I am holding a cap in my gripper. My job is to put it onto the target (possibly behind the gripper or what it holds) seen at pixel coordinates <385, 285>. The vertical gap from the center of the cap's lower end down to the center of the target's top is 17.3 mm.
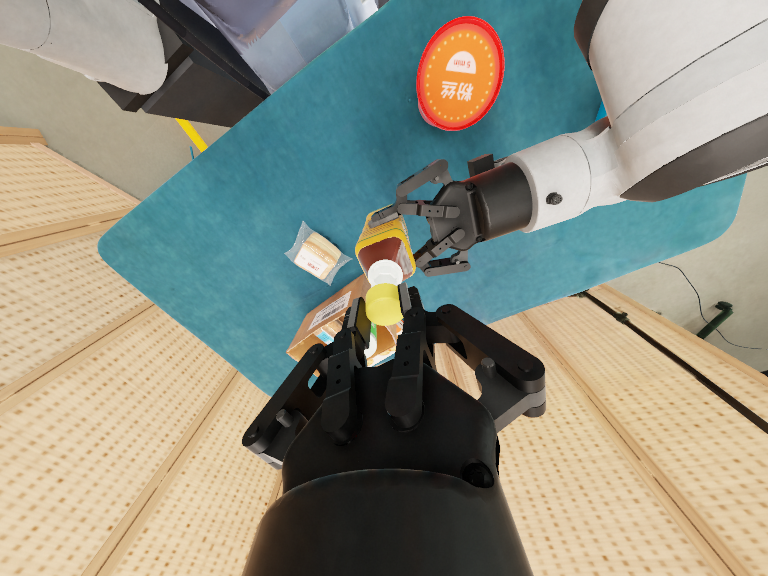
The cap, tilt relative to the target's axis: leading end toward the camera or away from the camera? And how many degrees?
Toward, 9 degrees
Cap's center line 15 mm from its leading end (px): (385, 310)
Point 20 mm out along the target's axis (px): (384, 297)
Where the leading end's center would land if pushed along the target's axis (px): (385, 287)
